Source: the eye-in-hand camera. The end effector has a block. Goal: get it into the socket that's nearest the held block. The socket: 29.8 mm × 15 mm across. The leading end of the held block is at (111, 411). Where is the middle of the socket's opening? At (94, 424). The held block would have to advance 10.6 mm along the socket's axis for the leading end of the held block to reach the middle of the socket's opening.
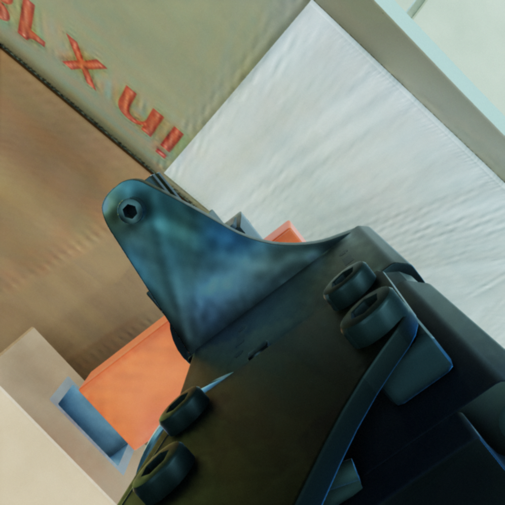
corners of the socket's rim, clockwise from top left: (72, 384), (128, 442), (118, 466), (57, 404)
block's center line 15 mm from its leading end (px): (144, 386)
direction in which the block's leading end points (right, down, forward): [-0.78, 0.60, 0.17]
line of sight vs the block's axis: 60°
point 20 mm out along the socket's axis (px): (136, 391)
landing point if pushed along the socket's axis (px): (89, 428)
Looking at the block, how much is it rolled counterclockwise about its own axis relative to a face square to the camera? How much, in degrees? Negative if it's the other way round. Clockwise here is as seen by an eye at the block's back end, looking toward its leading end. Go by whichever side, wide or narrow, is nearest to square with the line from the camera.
14
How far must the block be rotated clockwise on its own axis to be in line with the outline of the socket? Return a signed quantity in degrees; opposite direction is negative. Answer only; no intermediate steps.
1
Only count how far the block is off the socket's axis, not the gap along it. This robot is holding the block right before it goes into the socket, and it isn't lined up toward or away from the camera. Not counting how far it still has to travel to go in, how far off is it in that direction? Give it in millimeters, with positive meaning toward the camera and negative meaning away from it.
+4 mm
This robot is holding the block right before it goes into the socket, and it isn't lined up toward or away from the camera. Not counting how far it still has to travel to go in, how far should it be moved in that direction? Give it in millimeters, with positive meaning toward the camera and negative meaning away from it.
-4 mm
